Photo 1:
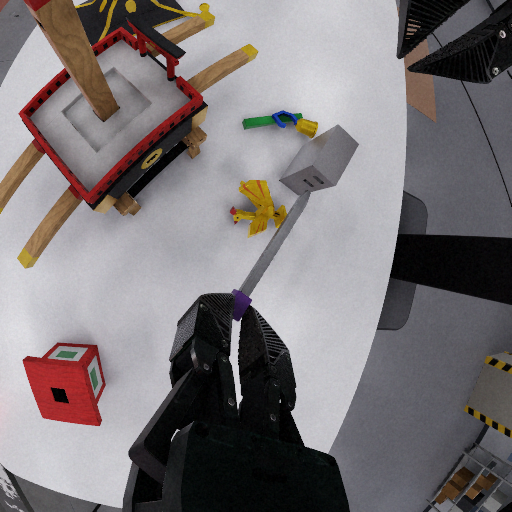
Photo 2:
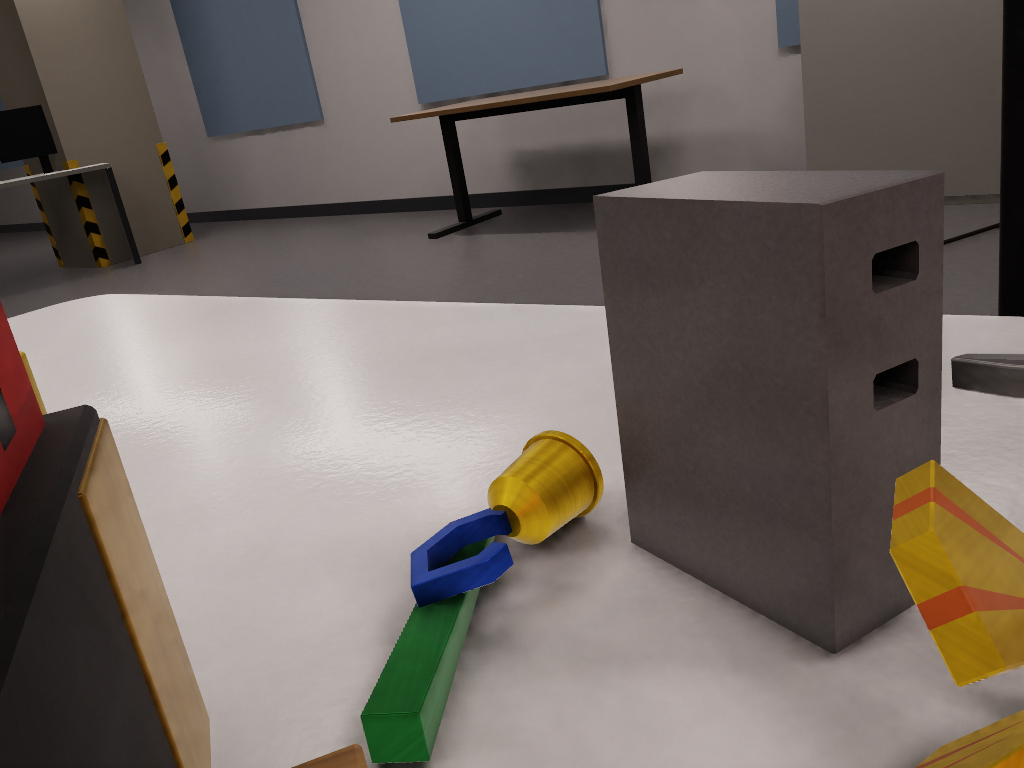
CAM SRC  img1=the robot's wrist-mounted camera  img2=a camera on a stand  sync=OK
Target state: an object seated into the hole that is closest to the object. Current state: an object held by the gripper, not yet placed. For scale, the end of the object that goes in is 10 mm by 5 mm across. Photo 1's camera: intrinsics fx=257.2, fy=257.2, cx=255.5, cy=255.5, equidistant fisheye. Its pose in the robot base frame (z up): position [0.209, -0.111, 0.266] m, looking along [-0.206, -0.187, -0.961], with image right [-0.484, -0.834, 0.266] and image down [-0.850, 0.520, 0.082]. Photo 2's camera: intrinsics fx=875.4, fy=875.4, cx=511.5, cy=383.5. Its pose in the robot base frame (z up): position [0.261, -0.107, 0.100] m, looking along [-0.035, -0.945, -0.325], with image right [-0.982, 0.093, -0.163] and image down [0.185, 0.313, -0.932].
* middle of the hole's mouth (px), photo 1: (308, 183)
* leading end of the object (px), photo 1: (308, 191)
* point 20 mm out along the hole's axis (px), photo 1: (298, 199)
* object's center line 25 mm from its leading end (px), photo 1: (296, 210)
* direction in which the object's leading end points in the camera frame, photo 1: [0.53, -0.82, 0.23]
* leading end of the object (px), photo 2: (957, 370)
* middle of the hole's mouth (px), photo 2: (896, 384)
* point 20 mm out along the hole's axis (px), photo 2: (1020, 412)
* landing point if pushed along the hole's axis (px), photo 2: (909, 361)
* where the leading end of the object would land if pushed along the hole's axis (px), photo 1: (312, 184)

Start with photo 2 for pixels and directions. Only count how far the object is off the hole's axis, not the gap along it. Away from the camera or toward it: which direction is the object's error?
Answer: Away from the camera.

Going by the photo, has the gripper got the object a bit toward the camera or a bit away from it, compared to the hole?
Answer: A bit away from the camera, 2 mm.

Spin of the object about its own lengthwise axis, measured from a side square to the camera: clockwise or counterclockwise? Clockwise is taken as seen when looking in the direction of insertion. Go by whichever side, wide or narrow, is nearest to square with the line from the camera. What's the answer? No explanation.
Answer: counterclockwise

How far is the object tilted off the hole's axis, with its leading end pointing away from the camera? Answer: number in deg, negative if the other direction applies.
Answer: 6

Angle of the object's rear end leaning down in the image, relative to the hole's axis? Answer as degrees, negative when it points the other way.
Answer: -6

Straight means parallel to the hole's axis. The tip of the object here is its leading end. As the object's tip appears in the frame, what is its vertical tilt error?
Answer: Tip tilted down

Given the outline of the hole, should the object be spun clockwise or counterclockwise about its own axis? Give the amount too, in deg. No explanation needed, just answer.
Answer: counterclockwise, 6°

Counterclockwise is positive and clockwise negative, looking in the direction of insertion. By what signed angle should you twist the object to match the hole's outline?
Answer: +6°

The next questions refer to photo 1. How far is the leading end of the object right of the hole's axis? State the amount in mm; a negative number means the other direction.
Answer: 4
